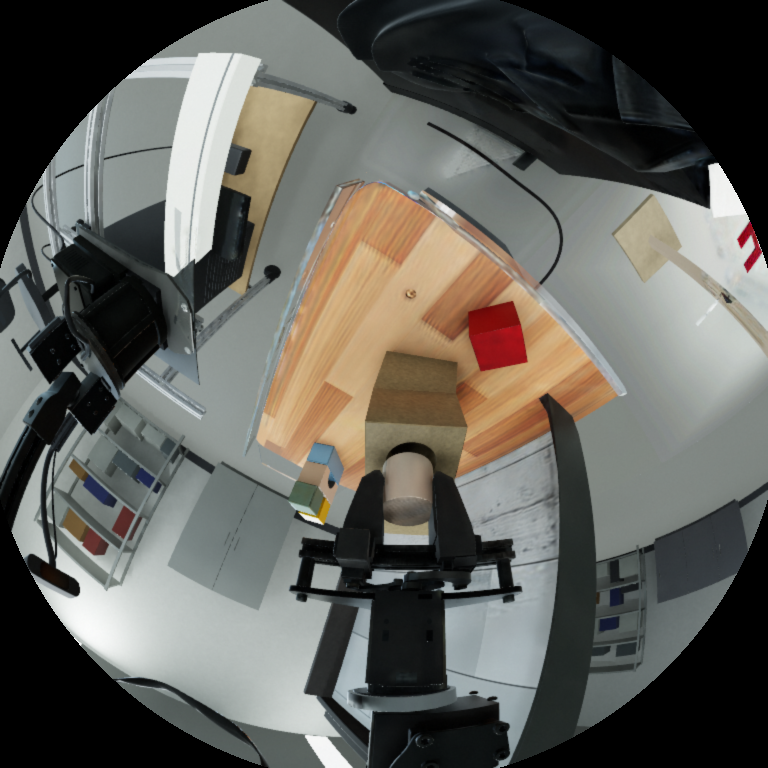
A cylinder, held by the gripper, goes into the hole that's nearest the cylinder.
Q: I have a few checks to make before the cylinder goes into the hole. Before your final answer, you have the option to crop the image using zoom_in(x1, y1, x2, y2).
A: zoom_in(360, 430, 460, 530)
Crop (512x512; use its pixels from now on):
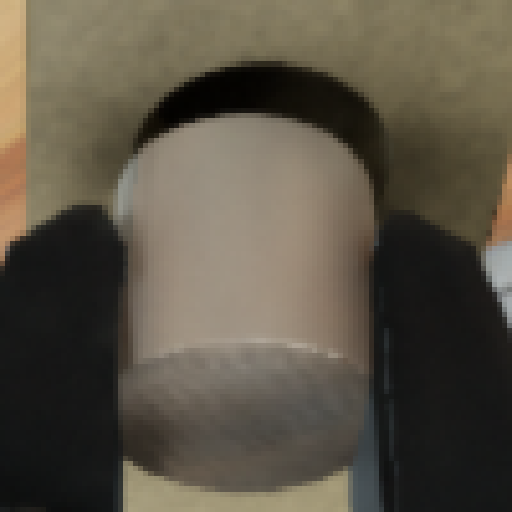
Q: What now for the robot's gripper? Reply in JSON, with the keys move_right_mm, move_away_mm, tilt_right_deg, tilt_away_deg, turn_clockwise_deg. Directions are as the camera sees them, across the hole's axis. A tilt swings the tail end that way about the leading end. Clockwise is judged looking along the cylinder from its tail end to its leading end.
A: {"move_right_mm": 2.1, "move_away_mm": -2.0, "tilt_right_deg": -1, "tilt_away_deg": -6, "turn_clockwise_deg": 0}
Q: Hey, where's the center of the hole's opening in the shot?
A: (262, 165)
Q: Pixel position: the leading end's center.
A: (243, 201)
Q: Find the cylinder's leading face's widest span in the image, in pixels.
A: 254
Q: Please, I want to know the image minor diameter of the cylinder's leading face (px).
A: 167
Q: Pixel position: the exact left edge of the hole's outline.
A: (132, 166)
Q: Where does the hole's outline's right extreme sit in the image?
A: (391, 163)
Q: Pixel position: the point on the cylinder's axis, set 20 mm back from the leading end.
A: (244, 343)
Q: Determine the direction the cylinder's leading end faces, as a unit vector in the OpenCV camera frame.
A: [0.06, -0.51, 0.86]
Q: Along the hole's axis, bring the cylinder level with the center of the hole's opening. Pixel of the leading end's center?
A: (244, 179)
